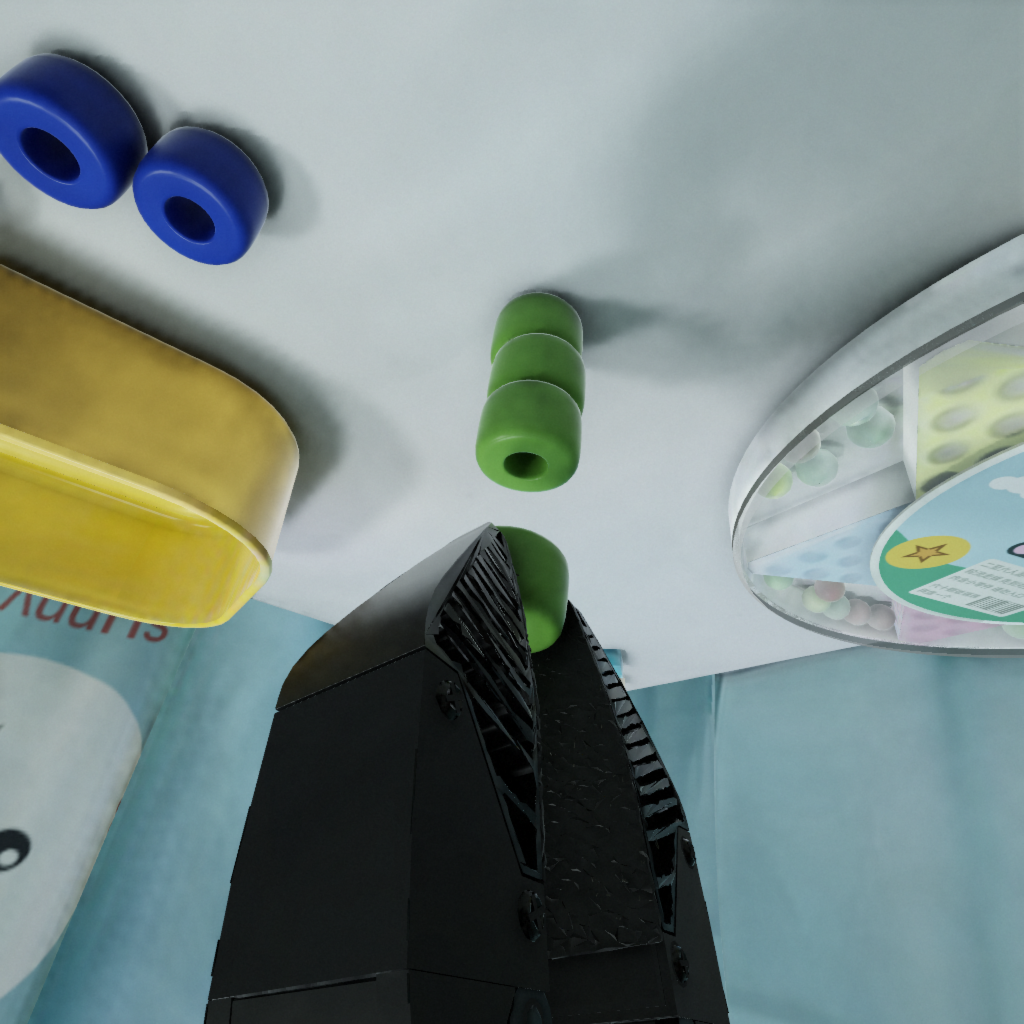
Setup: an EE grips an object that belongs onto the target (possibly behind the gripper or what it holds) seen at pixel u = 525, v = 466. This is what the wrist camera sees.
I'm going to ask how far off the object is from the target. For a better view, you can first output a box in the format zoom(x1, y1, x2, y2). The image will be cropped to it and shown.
zoom(420, 410, 640, 630)
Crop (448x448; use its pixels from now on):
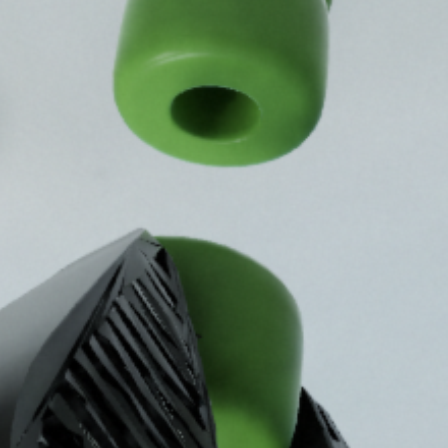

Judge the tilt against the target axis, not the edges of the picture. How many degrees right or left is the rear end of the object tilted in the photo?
3° left.

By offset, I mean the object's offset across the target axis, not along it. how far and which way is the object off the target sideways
0.7 mm left

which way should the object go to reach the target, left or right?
right

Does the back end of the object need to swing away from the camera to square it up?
Yes

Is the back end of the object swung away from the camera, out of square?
No

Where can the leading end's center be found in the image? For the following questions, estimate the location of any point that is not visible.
[187, 300]

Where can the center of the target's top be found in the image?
[215, 115]

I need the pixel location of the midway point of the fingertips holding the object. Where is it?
[195, 320]

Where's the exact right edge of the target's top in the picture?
[316, 127]

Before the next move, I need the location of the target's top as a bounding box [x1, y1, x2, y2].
[115, 51, 315, 171]

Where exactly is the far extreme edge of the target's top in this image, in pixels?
[208, 171]

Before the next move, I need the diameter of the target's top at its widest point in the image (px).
201 px

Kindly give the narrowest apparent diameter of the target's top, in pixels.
119 px

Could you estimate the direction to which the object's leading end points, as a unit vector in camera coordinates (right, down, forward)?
[0.15, -0.76, 0.63]

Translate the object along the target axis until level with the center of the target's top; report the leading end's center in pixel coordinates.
[209, 116]
